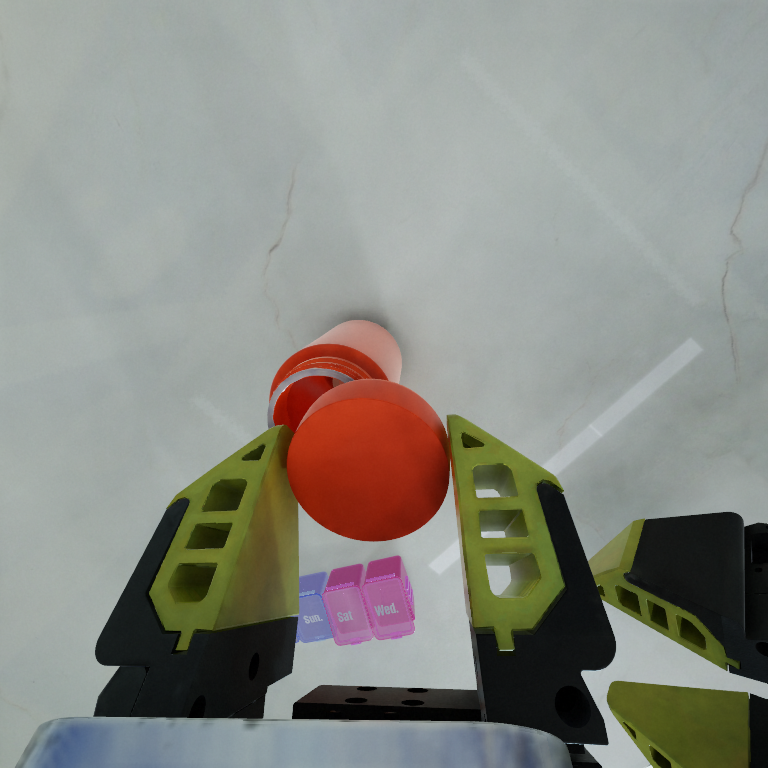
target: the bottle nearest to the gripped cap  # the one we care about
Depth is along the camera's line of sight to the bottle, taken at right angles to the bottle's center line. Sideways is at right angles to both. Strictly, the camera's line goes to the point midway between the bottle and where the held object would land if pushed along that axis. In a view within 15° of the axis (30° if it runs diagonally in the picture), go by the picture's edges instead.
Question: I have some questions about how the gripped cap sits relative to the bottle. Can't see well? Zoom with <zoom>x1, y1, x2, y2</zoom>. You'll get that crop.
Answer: <zoom>180, 170, 590, 580</zoom>
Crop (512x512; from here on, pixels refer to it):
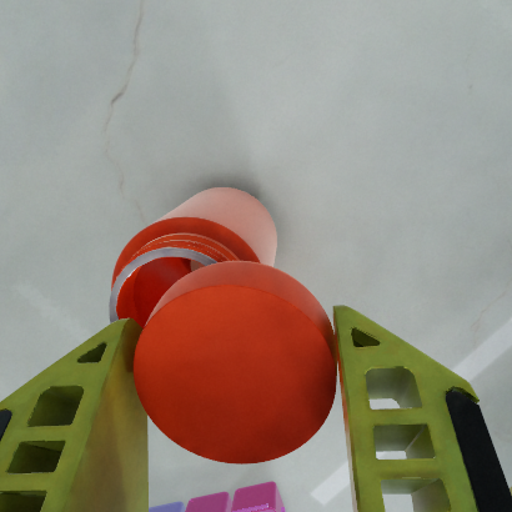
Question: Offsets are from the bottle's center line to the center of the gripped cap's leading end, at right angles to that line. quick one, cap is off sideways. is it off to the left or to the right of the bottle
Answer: to the right
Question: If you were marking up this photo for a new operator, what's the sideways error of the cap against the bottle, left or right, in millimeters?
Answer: Right, 20.6 mm
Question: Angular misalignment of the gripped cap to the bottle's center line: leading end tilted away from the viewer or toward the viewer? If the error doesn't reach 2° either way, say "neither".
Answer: toward
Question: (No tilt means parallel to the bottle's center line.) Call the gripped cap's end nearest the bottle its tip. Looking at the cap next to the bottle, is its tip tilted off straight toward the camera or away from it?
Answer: Its tip is tilted off toward the camera.
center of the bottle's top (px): (176,316)
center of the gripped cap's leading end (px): (241,345)
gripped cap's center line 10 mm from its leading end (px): (237,363)
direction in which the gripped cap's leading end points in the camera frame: [0.10, -0.33, 0.94]
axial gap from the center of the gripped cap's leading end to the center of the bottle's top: 0.0083 m
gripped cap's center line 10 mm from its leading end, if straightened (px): (238,361)
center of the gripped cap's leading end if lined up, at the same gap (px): (169,327)
